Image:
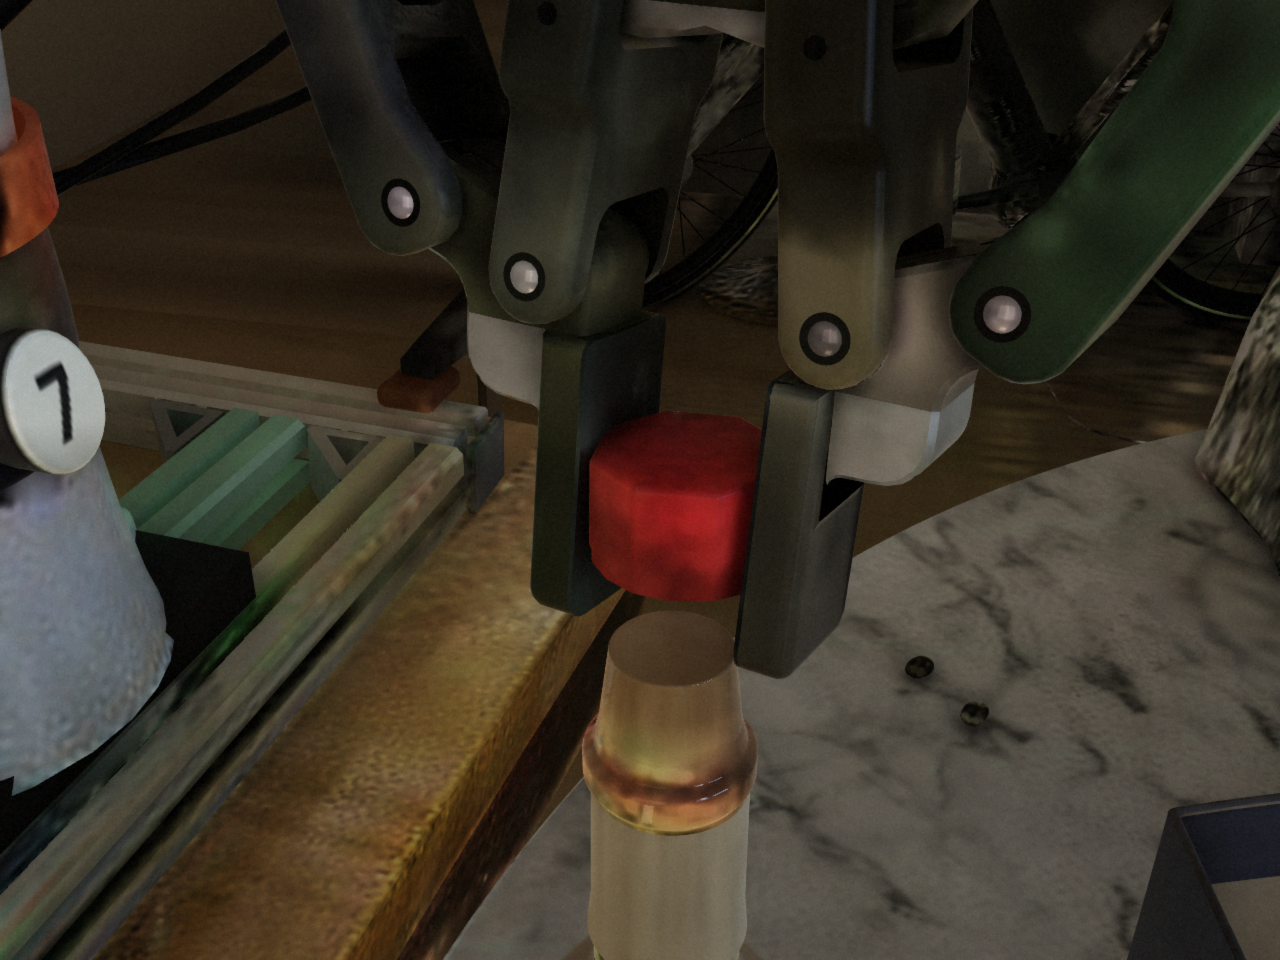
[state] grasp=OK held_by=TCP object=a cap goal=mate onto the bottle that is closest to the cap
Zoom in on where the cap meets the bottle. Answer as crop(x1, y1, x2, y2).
crop(490, 400, 1000, 910)
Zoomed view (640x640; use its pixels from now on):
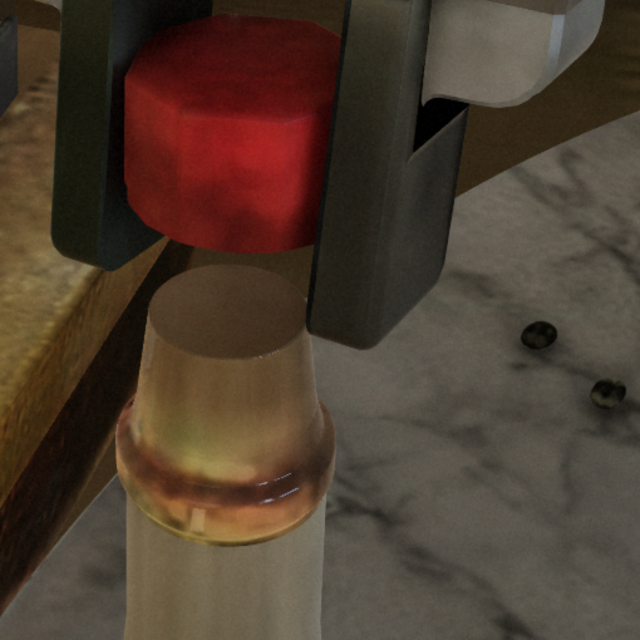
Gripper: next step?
Swing the cap's rear end 3 degrees to the near side, pivoting on its lower end. Shift the cap 2 mm left and 9 mm to the far side. Then slide it straight on.
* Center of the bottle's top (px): (228, 309)
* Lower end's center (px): (245, 191)
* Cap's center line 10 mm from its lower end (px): (249, 103)
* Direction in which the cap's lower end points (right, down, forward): [-0.02, 0.89, 0.45]
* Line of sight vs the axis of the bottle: 53 degrees
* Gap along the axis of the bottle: 22 mm
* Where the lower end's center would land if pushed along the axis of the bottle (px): (242, 360)
